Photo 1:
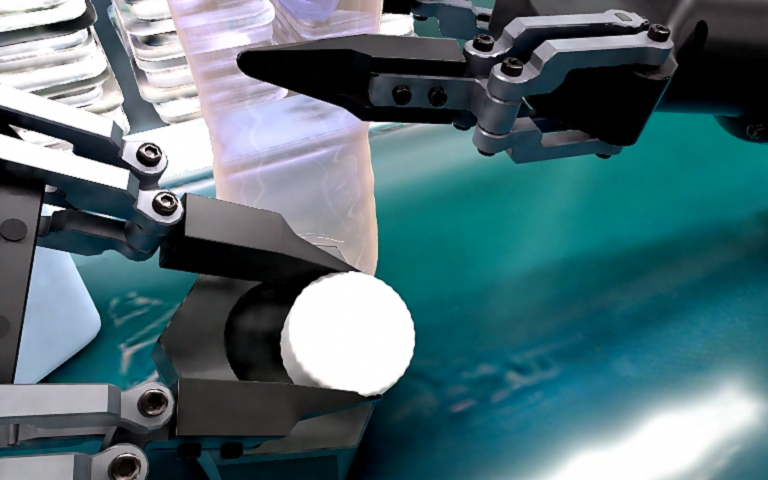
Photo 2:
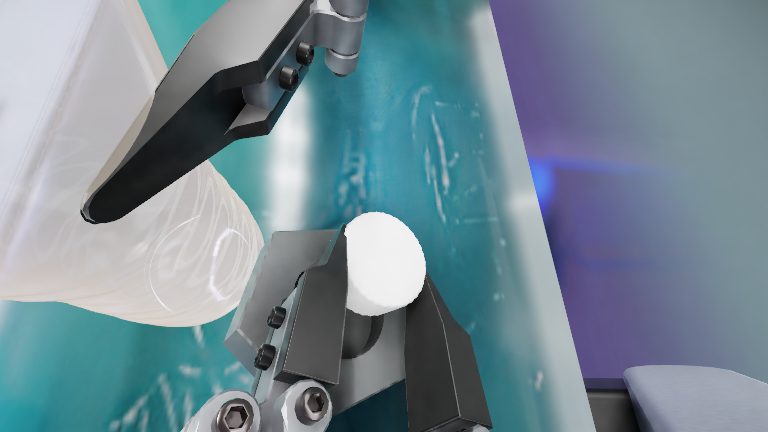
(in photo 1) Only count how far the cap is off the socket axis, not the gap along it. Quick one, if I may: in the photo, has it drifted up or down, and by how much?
Down, 2.5 mm
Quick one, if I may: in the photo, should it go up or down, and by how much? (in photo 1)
Up, 2.5 mm
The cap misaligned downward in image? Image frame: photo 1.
Yes
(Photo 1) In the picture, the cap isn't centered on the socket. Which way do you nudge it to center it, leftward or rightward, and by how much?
Leftward, 13.9 mm
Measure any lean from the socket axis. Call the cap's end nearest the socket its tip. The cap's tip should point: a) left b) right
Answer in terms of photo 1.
a
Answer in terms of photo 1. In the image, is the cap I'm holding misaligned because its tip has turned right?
Yes
